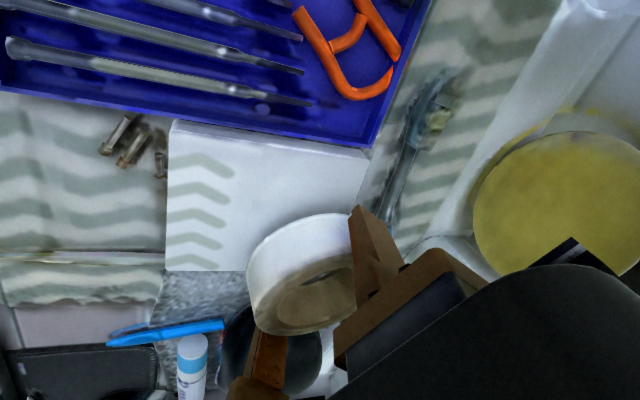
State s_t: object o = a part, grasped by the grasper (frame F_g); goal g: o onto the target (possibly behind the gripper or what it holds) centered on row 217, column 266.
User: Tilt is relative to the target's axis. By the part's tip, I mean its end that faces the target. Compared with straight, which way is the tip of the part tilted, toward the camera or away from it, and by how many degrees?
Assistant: Toward the camera, 9°
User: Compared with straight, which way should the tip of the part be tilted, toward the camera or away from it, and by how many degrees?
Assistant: Away from the camera, 9°
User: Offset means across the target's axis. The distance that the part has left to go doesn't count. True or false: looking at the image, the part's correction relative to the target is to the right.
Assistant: False
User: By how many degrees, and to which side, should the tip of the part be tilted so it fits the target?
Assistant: 4° to the right
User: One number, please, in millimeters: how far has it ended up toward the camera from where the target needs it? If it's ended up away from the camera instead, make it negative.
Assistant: -16.6 mm
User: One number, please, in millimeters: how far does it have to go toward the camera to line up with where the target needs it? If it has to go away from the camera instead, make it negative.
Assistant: +16.6 mm
